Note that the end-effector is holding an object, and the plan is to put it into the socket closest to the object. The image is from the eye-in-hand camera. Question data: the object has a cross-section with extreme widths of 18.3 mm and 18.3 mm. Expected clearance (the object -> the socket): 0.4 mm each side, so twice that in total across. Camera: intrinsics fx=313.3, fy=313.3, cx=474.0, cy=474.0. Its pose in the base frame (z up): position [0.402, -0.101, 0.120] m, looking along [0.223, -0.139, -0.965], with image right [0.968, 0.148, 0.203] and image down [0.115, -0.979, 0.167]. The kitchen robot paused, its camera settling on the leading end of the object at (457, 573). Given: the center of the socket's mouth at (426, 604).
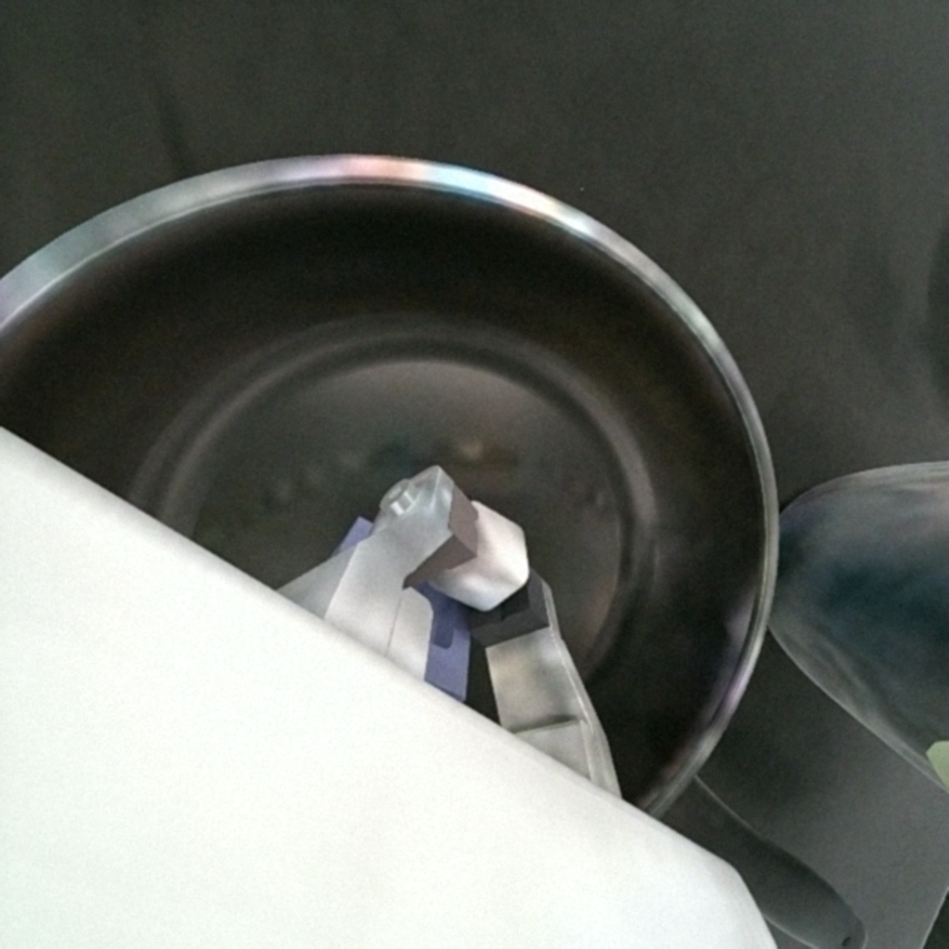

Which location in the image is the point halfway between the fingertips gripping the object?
(474, 539)

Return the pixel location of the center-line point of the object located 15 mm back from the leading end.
(492, 542)

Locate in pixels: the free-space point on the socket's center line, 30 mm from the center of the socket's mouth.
(494, 541)

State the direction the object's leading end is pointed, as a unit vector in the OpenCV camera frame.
[-0.58, 0.66, 0.48]

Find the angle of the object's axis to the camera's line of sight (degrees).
47 degrees

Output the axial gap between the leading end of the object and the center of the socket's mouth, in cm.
1.3 cm

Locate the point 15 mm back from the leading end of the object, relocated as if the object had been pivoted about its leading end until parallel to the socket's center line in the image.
(492, 540)

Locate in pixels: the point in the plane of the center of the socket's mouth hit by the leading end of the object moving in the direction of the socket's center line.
(430, 599)

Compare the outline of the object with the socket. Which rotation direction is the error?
Counterclockwise

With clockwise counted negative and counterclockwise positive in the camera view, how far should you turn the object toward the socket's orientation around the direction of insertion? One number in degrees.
-3°

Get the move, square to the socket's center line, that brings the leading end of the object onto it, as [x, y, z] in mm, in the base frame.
[-1.1, -0.5, 1.9]

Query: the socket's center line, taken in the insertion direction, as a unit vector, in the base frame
[-0.39, -0.81, -0.44]

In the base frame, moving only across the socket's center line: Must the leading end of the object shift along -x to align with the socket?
yes

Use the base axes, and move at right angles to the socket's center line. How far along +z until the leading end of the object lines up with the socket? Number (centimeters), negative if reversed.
0.2

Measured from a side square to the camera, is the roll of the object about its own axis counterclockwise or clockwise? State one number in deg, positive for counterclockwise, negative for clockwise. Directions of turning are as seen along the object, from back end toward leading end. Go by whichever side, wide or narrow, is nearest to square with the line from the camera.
33

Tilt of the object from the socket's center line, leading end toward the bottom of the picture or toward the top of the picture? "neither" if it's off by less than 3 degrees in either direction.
neither

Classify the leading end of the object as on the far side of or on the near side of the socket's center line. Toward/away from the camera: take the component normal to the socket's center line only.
far side

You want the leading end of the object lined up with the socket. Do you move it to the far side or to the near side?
near side
